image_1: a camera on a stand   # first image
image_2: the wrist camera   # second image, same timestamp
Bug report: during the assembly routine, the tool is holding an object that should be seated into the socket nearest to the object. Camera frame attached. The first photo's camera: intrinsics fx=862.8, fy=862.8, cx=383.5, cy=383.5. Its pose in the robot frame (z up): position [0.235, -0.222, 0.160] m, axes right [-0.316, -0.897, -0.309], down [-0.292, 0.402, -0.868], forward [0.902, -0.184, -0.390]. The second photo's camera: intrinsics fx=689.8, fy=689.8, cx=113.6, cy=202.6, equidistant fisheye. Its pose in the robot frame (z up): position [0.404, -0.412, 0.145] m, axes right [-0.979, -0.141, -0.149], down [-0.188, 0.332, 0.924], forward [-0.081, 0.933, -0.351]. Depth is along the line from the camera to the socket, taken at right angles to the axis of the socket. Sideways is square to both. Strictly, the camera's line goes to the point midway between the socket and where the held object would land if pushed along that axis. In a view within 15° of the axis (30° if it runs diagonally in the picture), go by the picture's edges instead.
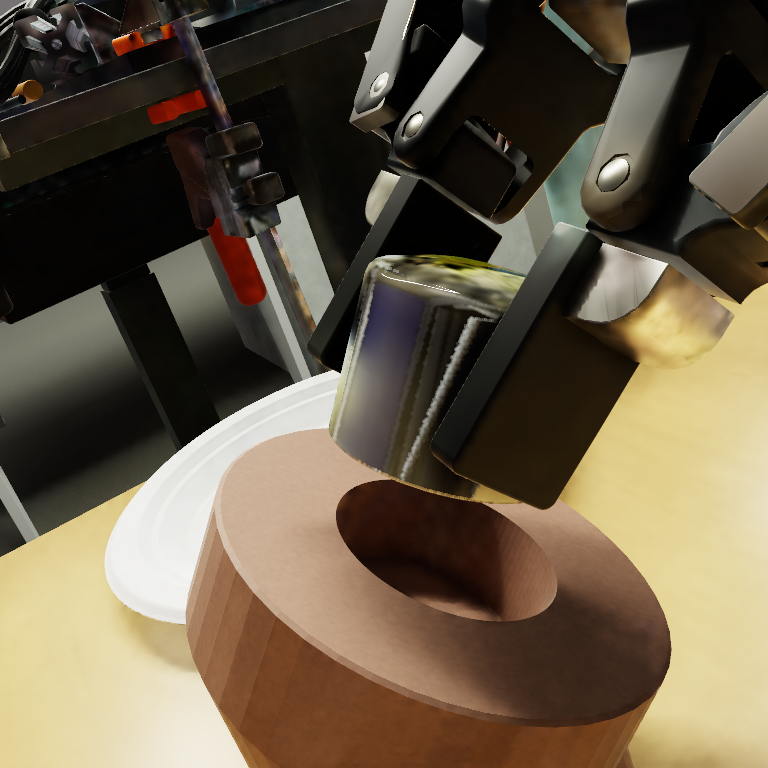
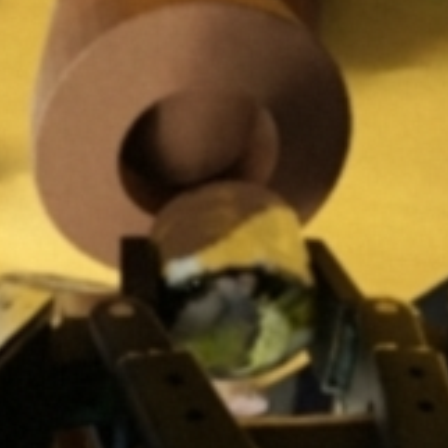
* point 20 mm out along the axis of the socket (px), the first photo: (483, 452)
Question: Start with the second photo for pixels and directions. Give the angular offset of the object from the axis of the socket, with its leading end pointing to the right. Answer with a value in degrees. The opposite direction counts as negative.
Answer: 8
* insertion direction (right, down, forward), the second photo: [-0.11, -0.60, 0.79]
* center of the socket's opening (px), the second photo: (199, 159)
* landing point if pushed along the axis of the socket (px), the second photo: (205, 194)
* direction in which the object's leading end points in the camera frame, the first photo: [-0.23, 0.94, 0.25]
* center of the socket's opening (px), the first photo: (447, 542)
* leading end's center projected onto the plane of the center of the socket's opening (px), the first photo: (401, 554)
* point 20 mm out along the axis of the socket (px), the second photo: (216, 204)
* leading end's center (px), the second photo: (223, 243)
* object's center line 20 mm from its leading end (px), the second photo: (231, 299)
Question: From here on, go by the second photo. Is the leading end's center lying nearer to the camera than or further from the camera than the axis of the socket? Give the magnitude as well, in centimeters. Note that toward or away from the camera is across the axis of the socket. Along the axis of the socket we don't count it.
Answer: further, 1.2 cm
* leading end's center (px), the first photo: (439, 454)
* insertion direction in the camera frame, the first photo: [-0.30, 0.88, 0.36]
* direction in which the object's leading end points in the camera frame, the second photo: [0.03, -0.61, 0.80]
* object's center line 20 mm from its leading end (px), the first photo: (469, 342)
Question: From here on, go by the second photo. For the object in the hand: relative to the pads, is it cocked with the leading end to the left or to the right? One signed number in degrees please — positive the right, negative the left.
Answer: 1
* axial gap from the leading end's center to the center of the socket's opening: 2.1 cm
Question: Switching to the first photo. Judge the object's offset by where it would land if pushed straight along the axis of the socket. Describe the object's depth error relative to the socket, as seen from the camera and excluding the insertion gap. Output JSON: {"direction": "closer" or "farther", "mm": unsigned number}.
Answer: {"direction": "closer", "mm": 10}
